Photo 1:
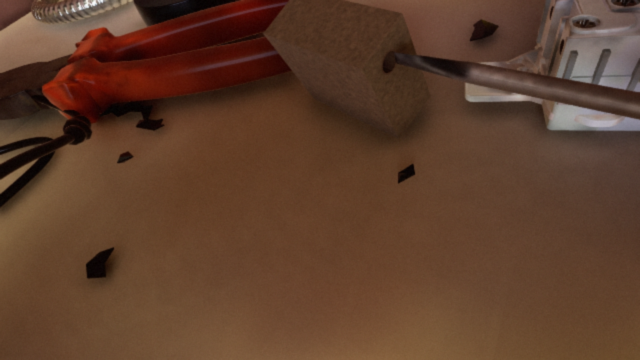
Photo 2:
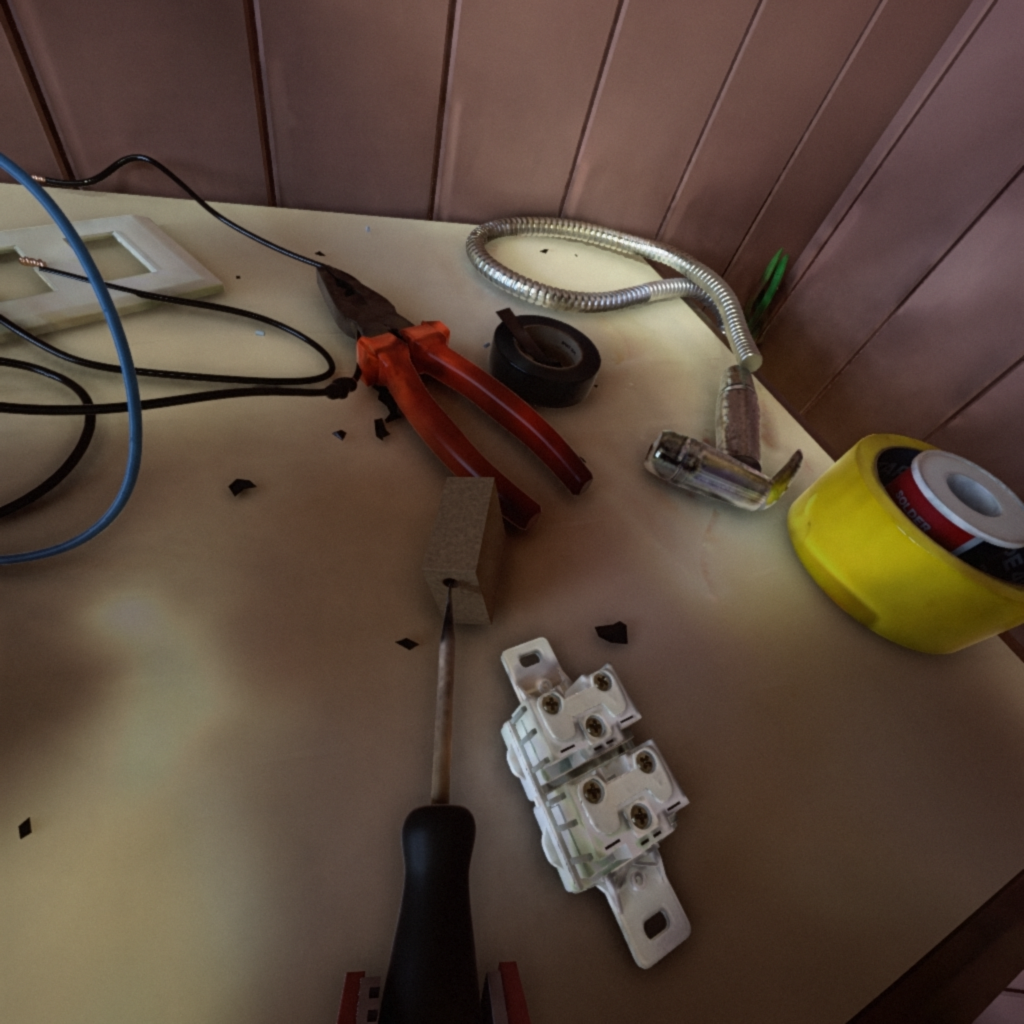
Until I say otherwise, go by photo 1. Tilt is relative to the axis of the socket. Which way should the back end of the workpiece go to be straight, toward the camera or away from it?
Toward the camera, by 7°.
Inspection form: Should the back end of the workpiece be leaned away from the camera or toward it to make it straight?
The back end should be leaned 7° toward the camera.
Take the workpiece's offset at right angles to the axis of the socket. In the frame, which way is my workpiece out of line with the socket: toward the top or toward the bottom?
top
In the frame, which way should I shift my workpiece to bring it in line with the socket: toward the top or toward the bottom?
bottom
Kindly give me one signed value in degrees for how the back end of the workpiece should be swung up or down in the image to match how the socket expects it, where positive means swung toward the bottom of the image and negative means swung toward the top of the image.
+5°
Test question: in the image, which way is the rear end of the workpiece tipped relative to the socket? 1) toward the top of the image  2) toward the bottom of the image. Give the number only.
1
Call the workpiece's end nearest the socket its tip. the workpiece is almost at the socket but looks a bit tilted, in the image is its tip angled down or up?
its tip is angled down.
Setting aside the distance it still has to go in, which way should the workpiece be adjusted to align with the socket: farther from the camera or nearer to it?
Farther
